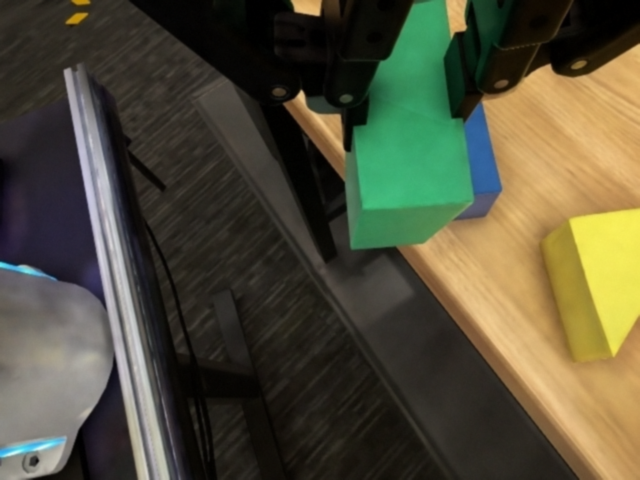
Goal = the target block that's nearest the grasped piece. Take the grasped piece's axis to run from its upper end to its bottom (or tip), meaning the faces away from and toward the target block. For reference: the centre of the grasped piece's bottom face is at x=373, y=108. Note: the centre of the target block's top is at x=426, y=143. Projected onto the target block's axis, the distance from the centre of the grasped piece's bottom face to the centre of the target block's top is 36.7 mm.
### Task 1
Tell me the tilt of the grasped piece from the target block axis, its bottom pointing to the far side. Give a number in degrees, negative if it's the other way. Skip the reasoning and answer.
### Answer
8

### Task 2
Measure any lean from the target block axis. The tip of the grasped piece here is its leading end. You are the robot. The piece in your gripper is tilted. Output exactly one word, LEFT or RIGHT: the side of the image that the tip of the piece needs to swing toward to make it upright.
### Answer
RIGHT

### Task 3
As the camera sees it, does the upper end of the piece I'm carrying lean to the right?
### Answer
Yes

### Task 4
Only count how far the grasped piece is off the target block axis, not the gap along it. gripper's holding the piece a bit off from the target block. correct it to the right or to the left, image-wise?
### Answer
to the right

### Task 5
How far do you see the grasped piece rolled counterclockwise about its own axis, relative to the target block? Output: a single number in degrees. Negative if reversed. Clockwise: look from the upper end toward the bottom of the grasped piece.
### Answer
0

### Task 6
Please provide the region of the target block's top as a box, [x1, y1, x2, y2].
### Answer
[357, 84, 504, 206]

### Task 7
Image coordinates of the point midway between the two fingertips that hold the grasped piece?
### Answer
x=395, y=125

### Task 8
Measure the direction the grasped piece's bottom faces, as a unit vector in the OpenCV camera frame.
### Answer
[0.03, 0.19, 0.98]

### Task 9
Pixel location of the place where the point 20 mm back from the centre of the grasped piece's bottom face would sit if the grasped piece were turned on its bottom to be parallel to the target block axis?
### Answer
x=372, y=82

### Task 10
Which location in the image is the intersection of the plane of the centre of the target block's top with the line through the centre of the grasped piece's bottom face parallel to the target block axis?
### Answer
x=373, y=145
